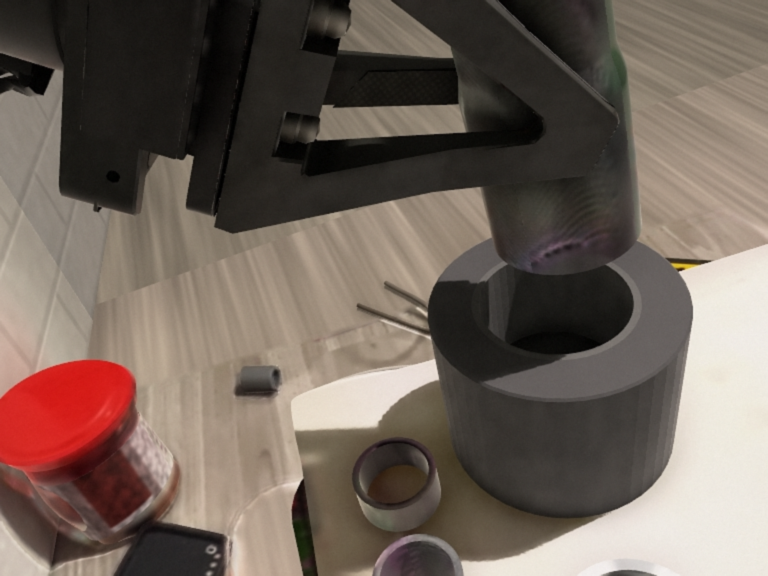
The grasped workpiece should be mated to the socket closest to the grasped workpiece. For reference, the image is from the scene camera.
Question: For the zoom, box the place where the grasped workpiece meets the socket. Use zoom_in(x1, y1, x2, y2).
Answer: zoom_in(290, 0, 760, 470)
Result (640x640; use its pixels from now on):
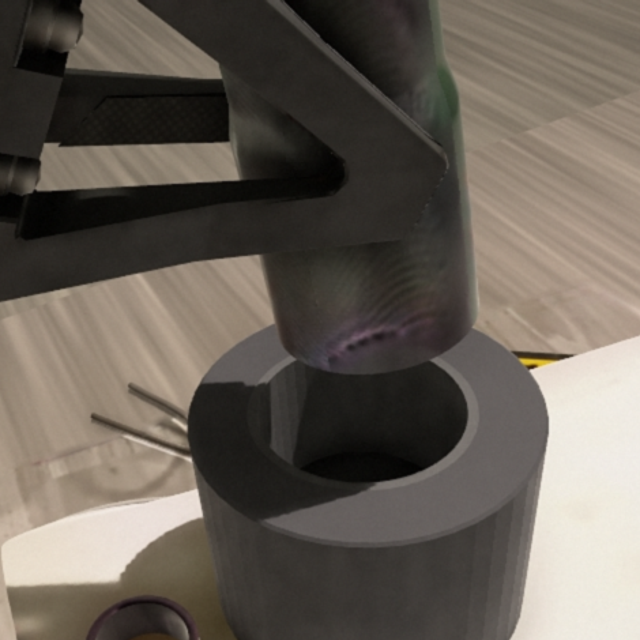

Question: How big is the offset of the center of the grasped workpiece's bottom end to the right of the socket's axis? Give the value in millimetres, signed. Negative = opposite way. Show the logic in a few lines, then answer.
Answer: Leading end at x=374, y=314, socket at x=359, y=408
Gap along the axis ≈ 25.5 mm
Pushed straight in, it lands at x=375, y=408
Its miss has a component of 16.6 px to the right
Scale that way ≈ 4.78 px/mm
Offset = 16.6 / 4.78 = 3.5 mm
Answer: 3.5

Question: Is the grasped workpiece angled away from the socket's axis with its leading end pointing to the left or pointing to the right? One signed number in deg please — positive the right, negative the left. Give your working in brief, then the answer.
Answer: Leading end at x=374, y=314
50 mm back along its center line: x=332, y=72
If it were straight, that would be at x=371, y=70
The difference has a component of 39.4 px to the left
At about 6.26 px/mm, that's 39.4 / 6.26 = 6.3 mm
Its rear end leans asin(6.3 / 50) = 7° that way, so its leading end points to the right
Answer: 7

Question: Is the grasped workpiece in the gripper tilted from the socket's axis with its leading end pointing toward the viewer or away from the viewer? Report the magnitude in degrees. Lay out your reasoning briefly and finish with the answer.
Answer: If it were straight, the grasped workpiece would be seen about 53° from end-on
It's seen about 55° from end-on
Its rear end leans 55 - 53 = 2° away from the viewer, so its leading end points toward the viewer
Answer: 2° toward

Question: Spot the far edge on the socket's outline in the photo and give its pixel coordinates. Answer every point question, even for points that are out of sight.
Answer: x=358, y=343
